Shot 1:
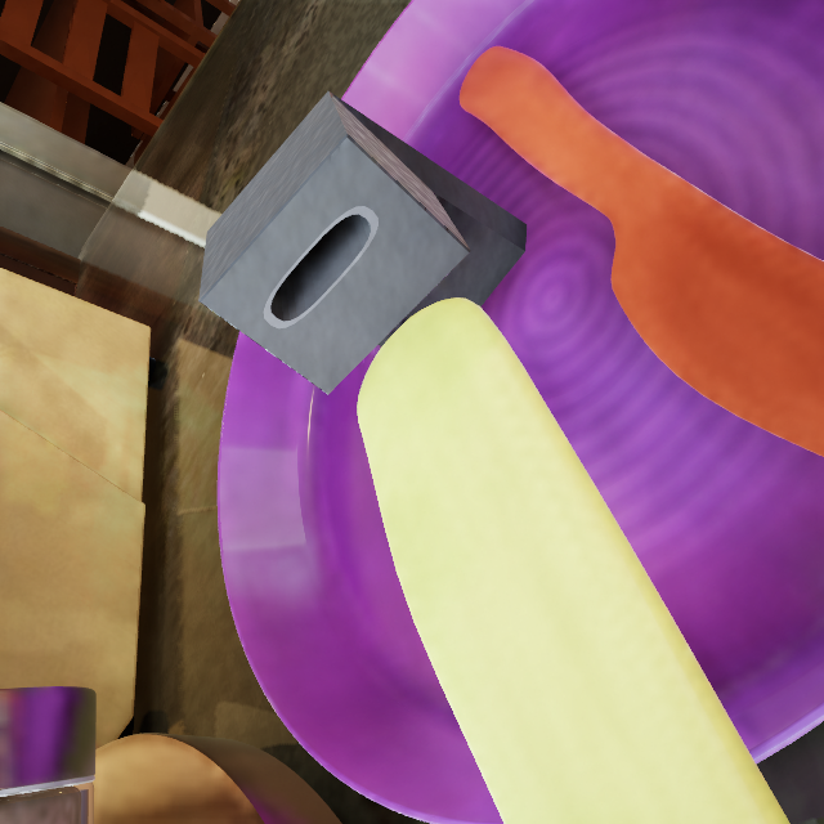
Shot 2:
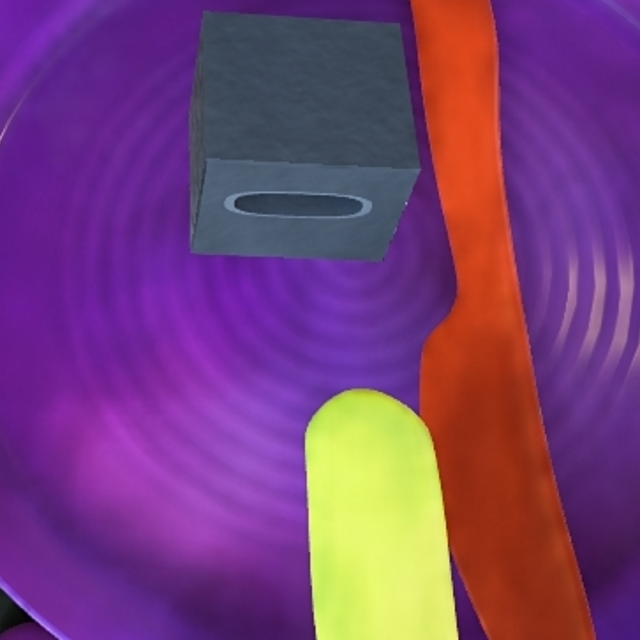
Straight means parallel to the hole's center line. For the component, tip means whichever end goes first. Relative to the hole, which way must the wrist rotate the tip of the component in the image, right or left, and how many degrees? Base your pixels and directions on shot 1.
Right, 3 degrees
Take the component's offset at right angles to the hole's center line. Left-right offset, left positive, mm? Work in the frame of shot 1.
-8 mm
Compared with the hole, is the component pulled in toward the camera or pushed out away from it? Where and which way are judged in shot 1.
Pulled in
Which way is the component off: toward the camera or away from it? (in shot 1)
Toward the camera, 2 mm.
